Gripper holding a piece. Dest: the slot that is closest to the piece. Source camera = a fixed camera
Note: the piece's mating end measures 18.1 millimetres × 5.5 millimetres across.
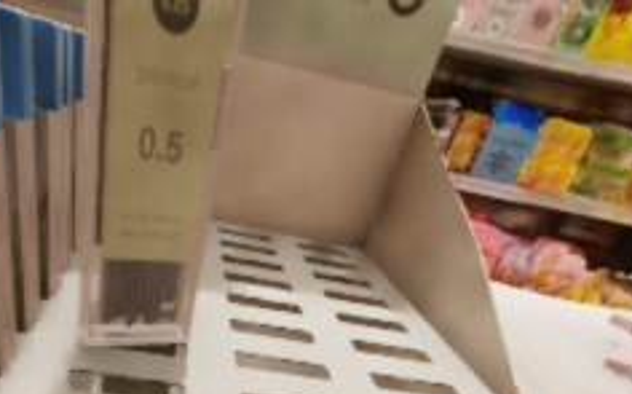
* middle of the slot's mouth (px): (136, 343)
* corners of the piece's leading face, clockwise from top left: (77, 330), (179, 328), (189, 344), (83, 347)
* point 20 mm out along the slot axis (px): (149, 222)
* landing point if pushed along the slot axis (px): (134, 343)
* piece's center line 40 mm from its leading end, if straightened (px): (164, 39)

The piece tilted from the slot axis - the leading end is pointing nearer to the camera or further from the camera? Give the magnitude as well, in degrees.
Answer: further, 2 deg

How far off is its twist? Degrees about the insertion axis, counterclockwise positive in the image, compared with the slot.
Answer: +21
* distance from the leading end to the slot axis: 0.5 mm
